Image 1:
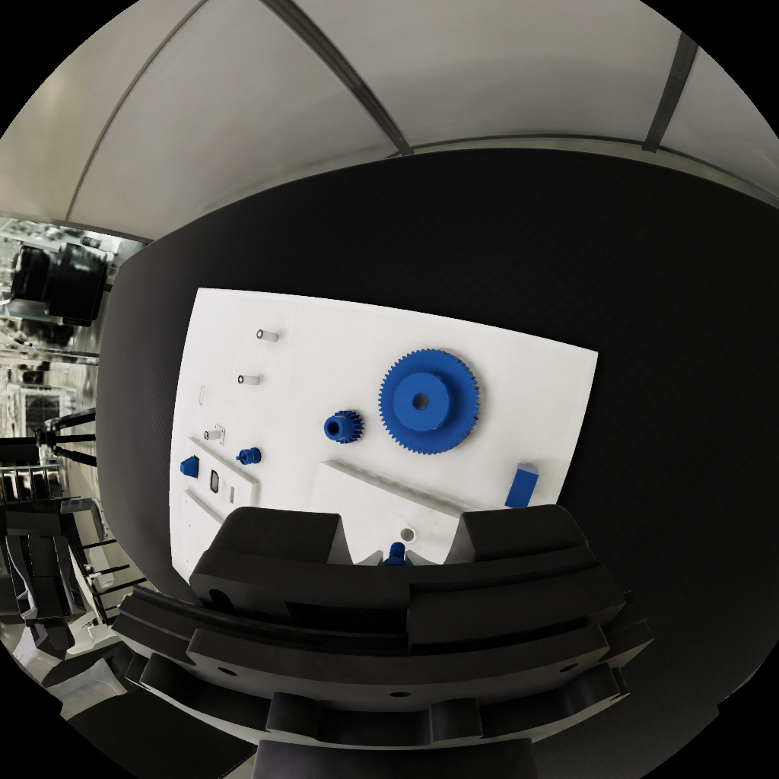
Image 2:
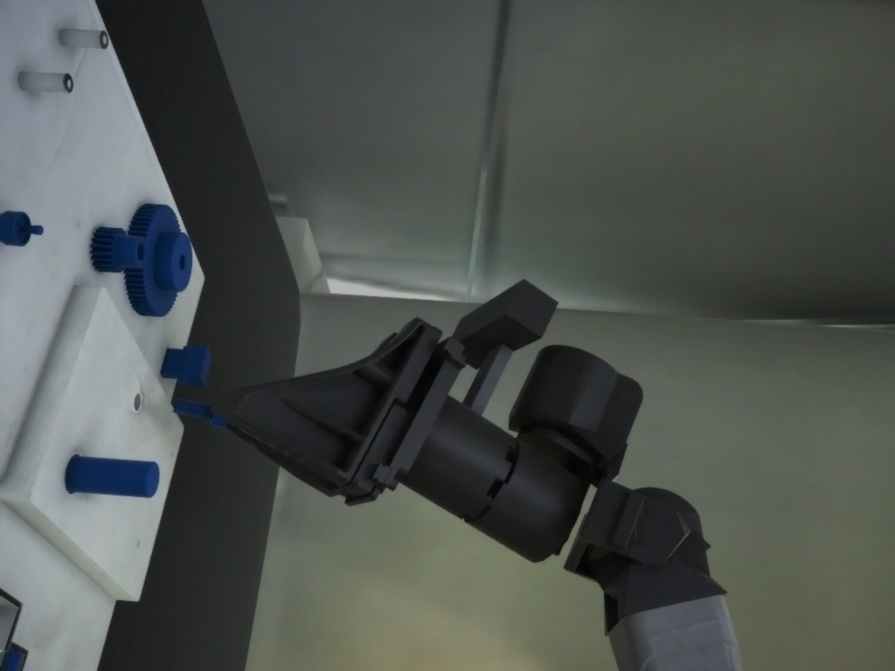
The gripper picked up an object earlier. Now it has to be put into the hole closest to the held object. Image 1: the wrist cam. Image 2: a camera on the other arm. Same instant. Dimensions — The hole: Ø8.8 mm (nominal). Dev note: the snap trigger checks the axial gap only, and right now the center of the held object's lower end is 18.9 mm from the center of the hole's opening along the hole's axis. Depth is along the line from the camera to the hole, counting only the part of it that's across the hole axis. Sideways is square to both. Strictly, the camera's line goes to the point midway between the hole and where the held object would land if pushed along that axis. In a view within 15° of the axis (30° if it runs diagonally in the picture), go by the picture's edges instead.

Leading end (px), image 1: (398, 547)
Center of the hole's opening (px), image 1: (407, 534)
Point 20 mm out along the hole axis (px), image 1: (394, 547)
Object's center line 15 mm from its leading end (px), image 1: (395, 561)
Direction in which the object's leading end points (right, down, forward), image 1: [0.10, -0.03, 0.99]
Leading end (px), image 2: (174, 405)
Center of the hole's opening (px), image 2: (137, 402)
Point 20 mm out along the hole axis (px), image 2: (175, 404)
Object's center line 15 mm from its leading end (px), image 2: (203, 411)
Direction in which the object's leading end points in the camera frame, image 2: [-0.94, -0.22, -0.24]
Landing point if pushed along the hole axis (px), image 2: (139, 402)
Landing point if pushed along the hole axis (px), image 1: (410, 535)
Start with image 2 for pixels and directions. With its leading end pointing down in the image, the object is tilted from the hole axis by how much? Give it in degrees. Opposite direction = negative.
-7
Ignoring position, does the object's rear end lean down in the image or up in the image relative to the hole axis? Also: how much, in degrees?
Down, 7 degrees
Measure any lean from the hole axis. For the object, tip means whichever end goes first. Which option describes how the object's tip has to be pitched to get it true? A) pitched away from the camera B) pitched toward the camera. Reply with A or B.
A
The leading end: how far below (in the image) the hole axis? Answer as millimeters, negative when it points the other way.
0
